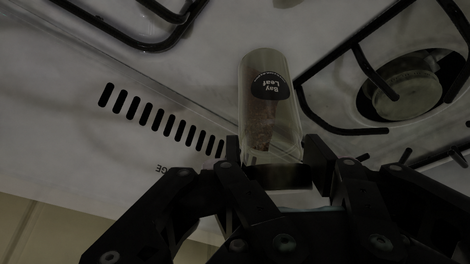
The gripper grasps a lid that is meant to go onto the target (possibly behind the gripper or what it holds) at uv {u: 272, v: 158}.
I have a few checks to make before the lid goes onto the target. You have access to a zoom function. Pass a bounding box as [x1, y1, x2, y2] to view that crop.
[210, 90, 320, 200]
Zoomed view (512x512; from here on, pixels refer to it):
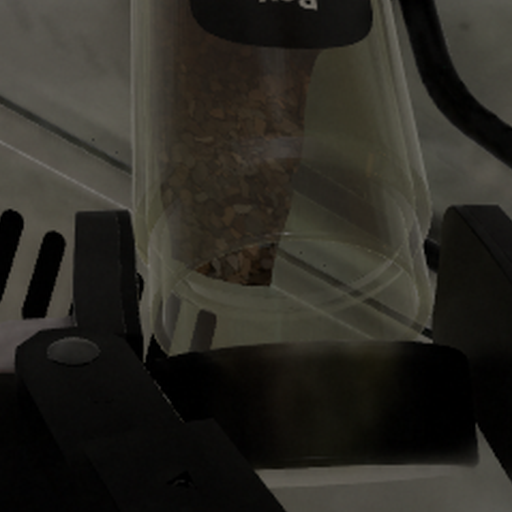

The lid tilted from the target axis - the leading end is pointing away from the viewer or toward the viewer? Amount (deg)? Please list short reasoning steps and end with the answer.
If it were straight, the lid would be seen about 59° from end-on
It's seen about 82° from end-on
Its rear end leans 82 - 59 = 23° away from the viewer, so its leading end points toward the viewer
=> toward, 23°

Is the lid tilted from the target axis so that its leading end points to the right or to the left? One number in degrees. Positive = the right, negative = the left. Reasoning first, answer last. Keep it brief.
Leading end at (291, 366)
10 mm back along its center line: (297, 445)
If it were straight, that would be at (298, 436)
The difference has a component of 1.6 px to the left
At about 8.11 px/mm, that's 1.6 / 8.11 = 0.2 mm
Its rear end leans asin(0.2 / 10) = 1° that way, so its leading end points to the right
=> 1

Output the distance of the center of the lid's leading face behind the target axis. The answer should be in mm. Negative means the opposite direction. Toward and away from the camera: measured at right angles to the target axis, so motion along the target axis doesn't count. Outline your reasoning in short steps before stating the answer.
Leading end at (291, 366), target at (290, 319)
Gap along the axis ≈ 10.1 mm
Pushed straight on, it lands at (285, 301)
Its miss has a component of 18.1 px toward the viewer
Scale that way ≈ 4.09 px/mm
Offset = 18.1 / 4.09 = 4.4 mm
=> -4.4
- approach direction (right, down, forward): [0.00, -0.78, 0.62]
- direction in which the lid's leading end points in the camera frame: [-0.04, -0.96, 0.27]
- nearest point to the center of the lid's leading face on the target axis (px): (296, 383)
